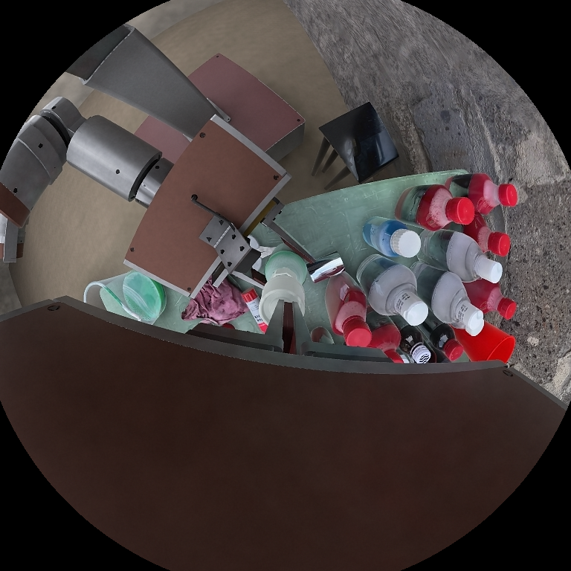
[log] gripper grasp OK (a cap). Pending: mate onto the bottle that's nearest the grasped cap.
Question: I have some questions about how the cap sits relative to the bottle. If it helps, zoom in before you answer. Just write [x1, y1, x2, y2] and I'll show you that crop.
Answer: [240, 240, 340, 340]
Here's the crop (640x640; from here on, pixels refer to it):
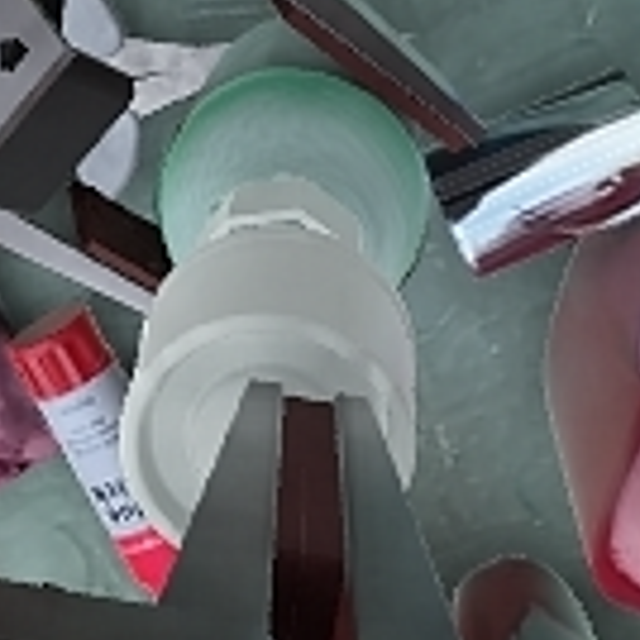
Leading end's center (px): [278, 350]
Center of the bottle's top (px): [275, 297]
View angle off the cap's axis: 23 degrees
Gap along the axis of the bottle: 28 mm
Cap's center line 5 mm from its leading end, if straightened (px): [276, 367]
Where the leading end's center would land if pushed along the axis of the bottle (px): [291, 271]
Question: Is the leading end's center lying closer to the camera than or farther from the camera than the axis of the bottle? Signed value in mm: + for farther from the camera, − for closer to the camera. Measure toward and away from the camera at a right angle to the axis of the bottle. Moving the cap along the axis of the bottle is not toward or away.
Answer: -4
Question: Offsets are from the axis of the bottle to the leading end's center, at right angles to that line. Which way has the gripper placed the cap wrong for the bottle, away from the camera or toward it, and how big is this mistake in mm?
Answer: Toward the camera, 4 mm.
